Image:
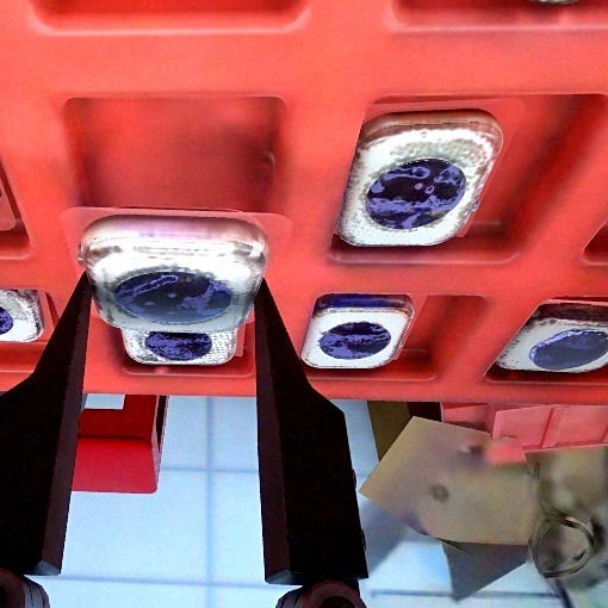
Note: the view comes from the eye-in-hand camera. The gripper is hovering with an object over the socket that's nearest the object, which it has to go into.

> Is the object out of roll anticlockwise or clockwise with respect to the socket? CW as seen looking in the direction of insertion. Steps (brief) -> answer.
Across its leading end, its midline runs from (90,257) to (259,263)
Matched to the socket, that would run from (91,260) to (260,260)
So it's rolled about 4° clockwise
=> clockwise
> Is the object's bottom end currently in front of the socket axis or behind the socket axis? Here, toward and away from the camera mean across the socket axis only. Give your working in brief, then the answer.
Leading end at (174,260), socket at (176,189)
Gap along the axis ≈ 30.9 mm
Pushed straight in, it lands at (179,172)
Its miss has a component of 16.9 px toward the viewer
Scale that way ≈ 2.85 px/mm
Offset = 16.9 / 2.85 = 5.9 mm
=> in front
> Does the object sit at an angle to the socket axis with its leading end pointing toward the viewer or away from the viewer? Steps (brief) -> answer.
If it were straight, the object would be seen about 49° from end-on
It's seen about 60° from end-on
Its tail end leans 60 - 49 = 11° away from the viewer, so its leading end points toward the viewer
=> toward
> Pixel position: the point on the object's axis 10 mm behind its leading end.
(173,299)
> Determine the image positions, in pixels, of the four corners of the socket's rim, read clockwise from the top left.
(48,97), (298,92), (272,259), (89,259)
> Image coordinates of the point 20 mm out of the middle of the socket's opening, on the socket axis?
(173,243)
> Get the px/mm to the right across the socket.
3.6
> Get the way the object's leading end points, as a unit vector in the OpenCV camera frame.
[0.03, -0.88, 0.47]
